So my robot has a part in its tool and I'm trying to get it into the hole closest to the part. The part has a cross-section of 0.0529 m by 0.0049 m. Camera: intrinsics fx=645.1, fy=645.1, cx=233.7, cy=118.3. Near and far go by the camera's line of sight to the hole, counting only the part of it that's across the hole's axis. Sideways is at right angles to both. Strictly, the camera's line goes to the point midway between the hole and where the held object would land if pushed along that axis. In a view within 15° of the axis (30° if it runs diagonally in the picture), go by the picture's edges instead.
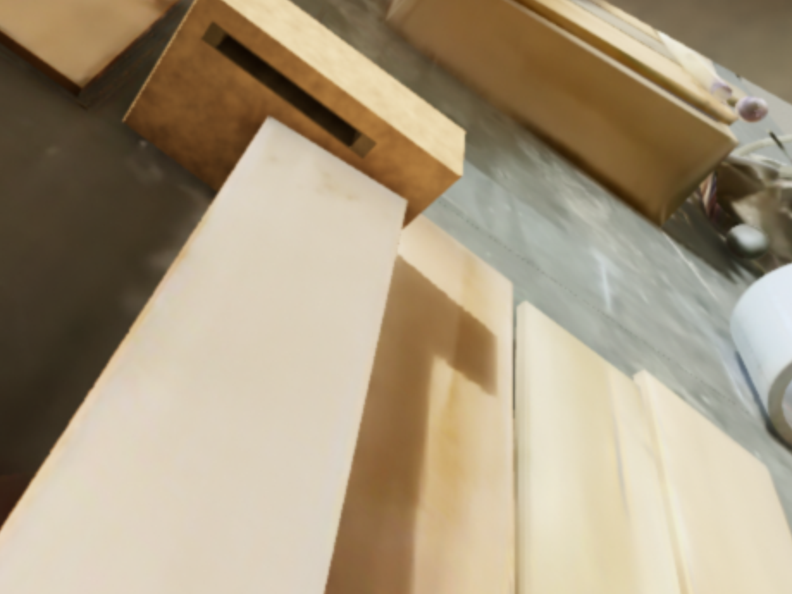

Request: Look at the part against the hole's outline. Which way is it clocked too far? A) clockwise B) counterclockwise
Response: B
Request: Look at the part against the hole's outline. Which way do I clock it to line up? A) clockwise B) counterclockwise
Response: A
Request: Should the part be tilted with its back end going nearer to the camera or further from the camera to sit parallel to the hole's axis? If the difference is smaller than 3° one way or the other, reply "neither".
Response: neither
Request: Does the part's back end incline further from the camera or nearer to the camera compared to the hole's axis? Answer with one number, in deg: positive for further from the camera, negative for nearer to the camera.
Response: -1.1
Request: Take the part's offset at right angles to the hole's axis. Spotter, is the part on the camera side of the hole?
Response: No
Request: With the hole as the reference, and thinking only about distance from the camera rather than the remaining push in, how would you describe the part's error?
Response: Further from the camera than the target
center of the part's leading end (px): (334,162)
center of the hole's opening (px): (288,90)
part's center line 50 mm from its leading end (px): (297,254)
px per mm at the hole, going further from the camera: 2.7
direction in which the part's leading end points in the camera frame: [0.33, -0.43, 0.84]
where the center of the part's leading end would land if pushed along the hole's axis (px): (335,159)
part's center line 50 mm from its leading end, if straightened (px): (296,256)
